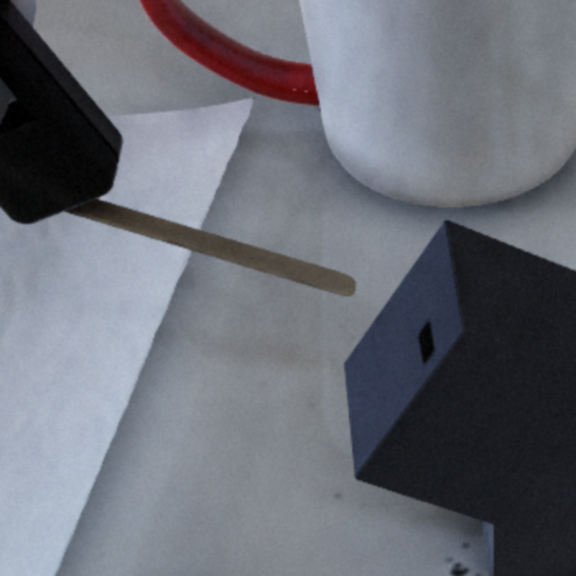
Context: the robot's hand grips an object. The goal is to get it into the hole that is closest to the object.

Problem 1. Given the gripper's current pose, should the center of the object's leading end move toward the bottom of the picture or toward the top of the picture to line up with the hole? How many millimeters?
5.2 mm down

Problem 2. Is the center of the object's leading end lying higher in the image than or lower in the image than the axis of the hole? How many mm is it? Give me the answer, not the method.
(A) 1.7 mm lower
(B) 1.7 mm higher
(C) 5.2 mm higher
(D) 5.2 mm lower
C

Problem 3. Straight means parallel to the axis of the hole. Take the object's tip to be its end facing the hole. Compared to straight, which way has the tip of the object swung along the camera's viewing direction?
Toward the camera

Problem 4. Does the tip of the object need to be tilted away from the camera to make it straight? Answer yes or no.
yes

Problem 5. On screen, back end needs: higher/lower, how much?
Higher, 3°

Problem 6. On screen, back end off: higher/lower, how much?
Lower, 3°

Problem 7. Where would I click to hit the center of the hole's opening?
[426, 342]

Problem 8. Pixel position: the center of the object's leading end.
[355, 288]

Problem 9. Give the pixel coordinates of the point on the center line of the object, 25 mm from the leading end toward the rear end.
[231, 250]

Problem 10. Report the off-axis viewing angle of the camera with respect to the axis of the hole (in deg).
67

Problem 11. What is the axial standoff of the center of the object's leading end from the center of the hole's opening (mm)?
18.1

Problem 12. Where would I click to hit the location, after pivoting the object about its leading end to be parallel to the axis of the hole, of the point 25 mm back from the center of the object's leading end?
[238, 244]

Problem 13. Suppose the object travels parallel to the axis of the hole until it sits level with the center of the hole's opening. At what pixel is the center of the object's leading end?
[435, 318]
